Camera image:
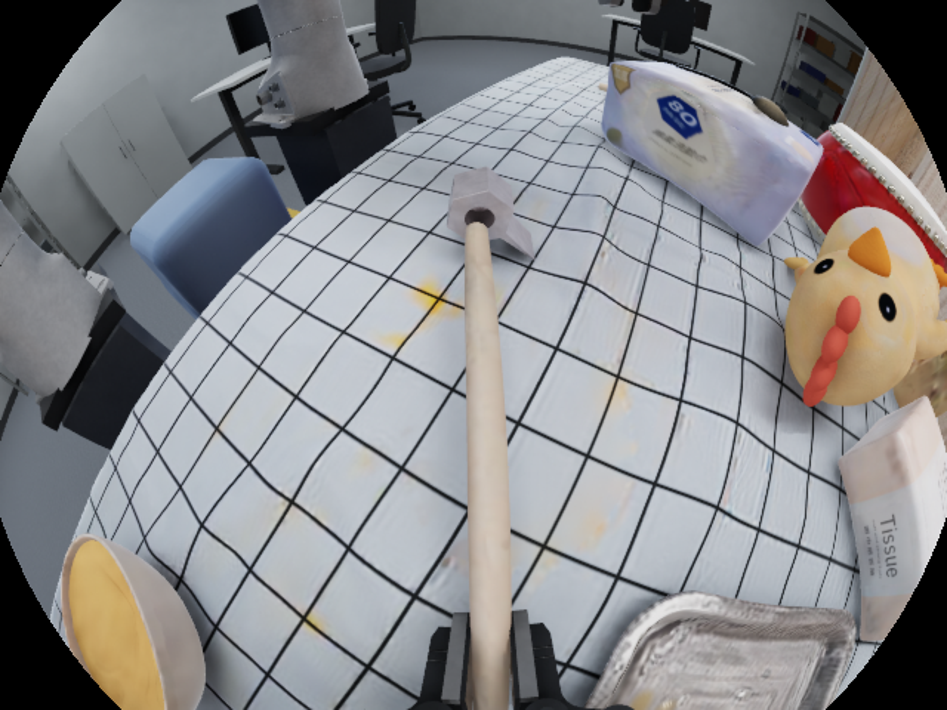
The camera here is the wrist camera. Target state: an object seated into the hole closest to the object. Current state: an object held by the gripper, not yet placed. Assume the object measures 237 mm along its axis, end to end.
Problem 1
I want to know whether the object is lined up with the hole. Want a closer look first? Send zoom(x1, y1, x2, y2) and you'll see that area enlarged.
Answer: zoom(410, 150, 560, 300)
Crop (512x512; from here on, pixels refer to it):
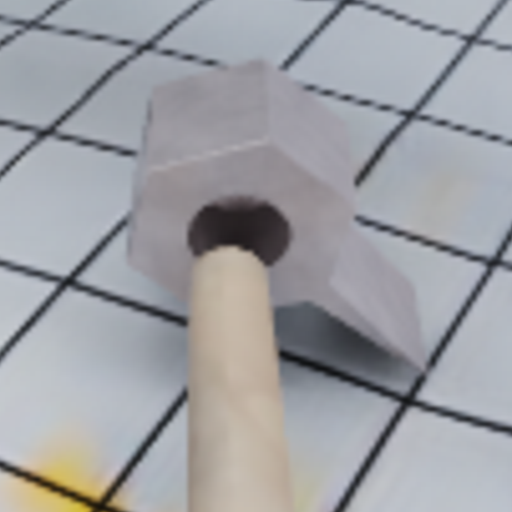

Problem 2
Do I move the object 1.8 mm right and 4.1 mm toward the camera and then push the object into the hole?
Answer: No. That move goes the wrong way. Shift the object 1.8 mm right and 4.1 mm away from the camera. Then guide it straight in.
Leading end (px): [228, 271]
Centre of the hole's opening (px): [239, 236]
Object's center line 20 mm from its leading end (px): [231, 357]
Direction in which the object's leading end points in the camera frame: [-0.02, -0.87, 0.49]
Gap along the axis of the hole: 14.5 mm
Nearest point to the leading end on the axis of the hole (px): [240, 290]
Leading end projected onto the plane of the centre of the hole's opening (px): [228, 218]
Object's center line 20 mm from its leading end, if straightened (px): [228, 357]
